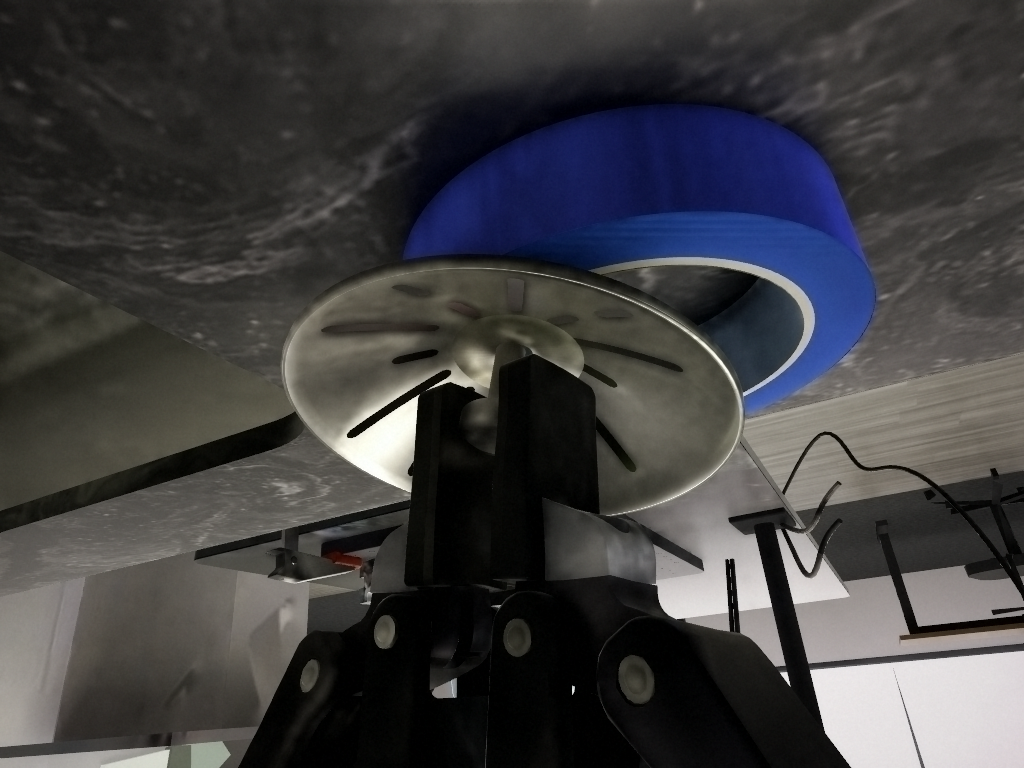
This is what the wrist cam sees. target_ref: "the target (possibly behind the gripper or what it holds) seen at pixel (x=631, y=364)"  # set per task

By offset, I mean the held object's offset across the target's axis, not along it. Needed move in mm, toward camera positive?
-22.7 mm

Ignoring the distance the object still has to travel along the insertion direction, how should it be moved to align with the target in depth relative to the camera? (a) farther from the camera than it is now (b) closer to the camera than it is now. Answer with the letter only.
a

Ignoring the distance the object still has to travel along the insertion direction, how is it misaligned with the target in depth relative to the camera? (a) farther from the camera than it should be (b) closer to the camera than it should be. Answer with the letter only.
b

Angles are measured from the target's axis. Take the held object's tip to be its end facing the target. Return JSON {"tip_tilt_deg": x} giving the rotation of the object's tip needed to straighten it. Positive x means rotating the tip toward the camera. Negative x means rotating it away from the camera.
{"tip_tilt_deg": 9}

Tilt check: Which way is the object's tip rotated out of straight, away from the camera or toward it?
The tip is rotated 9° away from the camera.

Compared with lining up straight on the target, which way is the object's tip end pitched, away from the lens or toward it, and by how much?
Away from the lens, 9°

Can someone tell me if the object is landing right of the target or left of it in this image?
It's landing left of it.

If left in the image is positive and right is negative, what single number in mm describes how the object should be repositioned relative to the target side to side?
-23.7 mm

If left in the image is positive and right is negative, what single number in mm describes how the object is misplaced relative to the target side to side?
+23.7 mm

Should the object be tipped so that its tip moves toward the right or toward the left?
Its tip should move toward the left.

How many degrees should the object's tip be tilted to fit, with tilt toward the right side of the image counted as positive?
-10°

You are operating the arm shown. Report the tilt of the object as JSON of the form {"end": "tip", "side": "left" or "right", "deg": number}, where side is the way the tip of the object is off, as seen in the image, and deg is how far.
{"end": "tip", "side": "right", "deg": 10}
